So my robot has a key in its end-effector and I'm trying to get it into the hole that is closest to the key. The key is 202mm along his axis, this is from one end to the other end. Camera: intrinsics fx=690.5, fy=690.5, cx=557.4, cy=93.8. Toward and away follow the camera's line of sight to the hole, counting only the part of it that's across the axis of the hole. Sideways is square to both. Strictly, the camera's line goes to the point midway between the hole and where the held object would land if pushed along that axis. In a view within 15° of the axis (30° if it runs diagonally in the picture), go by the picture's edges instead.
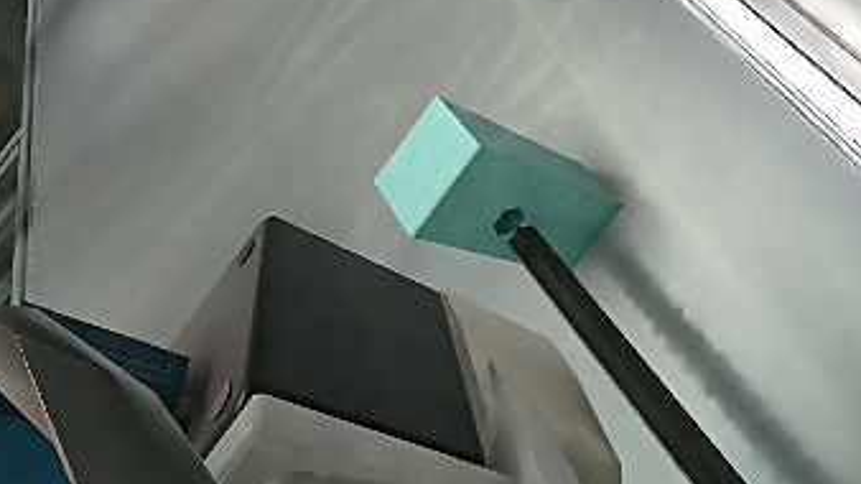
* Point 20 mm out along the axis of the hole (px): (551, 273)
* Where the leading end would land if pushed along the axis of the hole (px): (512, 226)
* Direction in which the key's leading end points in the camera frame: [-0.55, -0.50, 0.67]
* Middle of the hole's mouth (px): (509, 221)
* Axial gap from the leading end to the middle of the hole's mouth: 5 mm
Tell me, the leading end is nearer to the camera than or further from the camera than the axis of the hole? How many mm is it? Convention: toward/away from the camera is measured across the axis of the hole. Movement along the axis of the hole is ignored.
Further, 3 mm
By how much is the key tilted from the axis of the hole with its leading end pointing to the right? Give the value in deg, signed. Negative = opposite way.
0
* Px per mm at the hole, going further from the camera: 2.3
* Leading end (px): (522, 238)
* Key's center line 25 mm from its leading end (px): (576, 306)
